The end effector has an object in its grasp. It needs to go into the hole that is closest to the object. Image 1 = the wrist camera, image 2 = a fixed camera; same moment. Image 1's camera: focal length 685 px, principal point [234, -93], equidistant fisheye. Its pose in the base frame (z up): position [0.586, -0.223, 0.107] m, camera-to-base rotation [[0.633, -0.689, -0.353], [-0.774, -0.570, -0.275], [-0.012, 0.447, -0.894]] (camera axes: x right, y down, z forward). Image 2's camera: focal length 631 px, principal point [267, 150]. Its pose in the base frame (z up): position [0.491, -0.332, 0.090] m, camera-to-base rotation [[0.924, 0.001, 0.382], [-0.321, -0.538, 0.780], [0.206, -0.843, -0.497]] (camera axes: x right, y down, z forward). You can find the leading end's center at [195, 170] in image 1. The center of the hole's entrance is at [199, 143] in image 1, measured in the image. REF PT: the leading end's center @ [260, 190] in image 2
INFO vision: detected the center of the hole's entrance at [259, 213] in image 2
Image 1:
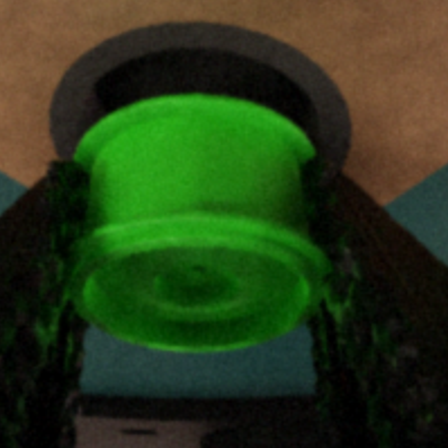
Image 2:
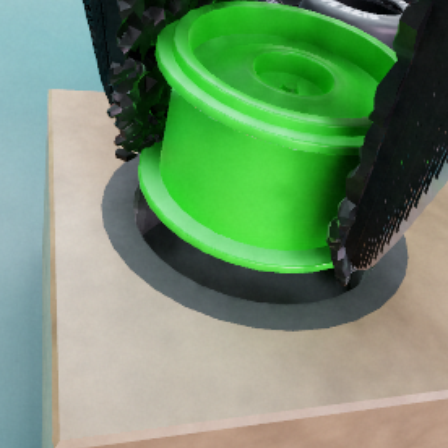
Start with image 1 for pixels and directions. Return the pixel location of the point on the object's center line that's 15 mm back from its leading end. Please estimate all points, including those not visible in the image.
[196, 258]
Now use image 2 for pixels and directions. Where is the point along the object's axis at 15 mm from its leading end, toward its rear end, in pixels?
[286, 101]
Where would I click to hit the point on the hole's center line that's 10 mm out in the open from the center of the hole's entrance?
[273, 156]
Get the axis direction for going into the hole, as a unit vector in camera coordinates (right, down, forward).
[-0.21, 0.84, 0.50]
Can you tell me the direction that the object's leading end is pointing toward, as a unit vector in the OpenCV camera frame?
[-0.23, 0.80, 0.56]
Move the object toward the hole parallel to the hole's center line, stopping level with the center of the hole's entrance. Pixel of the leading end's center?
[254, 215]
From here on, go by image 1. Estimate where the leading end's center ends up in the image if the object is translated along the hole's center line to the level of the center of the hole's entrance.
[197, 147]
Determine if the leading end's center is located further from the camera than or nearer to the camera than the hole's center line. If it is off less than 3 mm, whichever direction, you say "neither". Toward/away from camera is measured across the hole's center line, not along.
neither
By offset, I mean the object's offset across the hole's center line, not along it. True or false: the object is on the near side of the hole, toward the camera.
False
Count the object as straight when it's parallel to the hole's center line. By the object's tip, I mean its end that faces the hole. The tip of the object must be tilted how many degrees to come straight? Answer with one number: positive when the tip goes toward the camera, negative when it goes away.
-2.6°
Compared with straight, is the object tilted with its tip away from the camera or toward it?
It's tilted with its tip toward the camera.
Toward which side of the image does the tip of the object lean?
Left
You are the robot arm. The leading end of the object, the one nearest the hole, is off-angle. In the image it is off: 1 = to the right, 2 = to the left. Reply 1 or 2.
2
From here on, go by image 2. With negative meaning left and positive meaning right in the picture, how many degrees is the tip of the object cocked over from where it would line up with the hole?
-1.8°
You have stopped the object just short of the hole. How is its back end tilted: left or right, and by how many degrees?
Right, 1.8°
